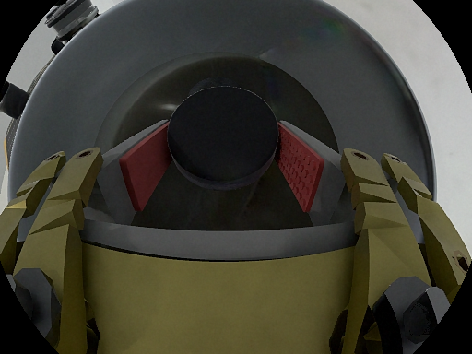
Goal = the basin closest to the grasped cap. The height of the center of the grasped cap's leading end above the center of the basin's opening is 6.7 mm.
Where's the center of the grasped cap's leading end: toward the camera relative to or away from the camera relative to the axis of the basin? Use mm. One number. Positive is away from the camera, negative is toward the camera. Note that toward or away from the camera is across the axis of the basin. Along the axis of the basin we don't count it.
-4

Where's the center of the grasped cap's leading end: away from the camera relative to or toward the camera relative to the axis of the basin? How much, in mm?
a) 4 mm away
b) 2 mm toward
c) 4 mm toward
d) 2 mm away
c

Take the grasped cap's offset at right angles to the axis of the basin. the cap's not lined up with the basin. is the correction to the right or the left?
to the left

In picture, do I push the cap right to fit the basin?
No

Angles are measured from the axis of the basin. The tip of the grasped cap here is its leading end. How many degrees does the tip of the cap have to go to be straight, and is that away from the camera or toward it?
8°, away from the camera

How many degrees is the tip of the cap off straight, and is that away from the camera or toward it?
8°, toward the camera

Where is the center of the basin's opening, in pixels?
(204, 139)

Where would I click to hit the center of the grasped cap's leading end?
(223, 138)

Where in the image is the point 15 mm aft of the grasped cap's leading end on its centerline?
(222, 124)

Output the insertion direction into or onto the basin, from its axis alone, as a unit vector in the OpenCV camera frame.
[-0.07, 0.15, 0.99]

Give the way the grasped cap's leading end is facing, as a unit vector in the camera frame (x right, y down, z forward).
[-0.04, 0.29, 0.96]

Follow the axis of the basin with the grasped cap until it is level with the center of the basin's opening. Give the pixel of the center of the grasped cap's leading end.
(223, 142)

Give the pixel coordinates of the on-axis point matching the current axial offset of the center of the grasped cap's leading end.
(203, 135)

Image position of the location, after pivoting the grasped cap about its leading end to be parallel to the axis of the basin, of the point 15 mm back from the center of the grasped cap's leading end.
(223, 127)

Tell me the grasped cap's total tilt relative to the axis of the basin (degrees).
8°
